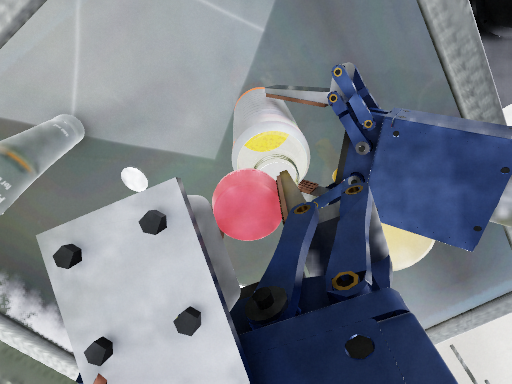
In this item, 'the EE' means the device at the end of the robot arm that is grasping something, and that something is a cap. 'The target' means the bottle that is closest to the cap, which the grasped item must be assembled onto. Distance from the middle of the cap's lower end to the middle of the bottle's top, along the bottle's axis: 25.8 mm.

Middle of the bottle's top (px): (276, 182)
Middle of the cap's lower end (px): (247, 196)
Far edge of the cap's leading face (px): (252, 223)
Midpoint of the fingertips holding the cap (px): (248, 205)
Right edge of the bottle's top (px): (299, 178)
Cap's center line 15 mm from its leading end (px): (248, 210)
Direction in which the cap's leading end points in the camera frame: [-0.05, -0.49, 0.87]
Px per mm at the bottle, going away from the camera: 1.4
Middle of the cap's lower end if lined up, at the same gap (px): (281, 202)
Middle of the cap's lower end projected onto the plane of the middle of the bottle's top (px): (246, 176)
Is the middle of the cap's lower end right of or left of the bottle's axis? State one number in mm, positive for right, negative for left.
-18.6
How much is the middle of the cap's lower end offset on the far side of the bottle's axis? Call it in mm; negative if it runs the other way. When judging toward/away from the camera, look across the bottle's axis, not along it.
-7.0
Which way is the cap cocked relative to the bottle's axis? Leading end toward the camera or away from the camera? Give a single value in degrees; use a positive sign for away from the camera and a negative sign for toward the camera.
0
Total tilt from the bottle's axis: 1°
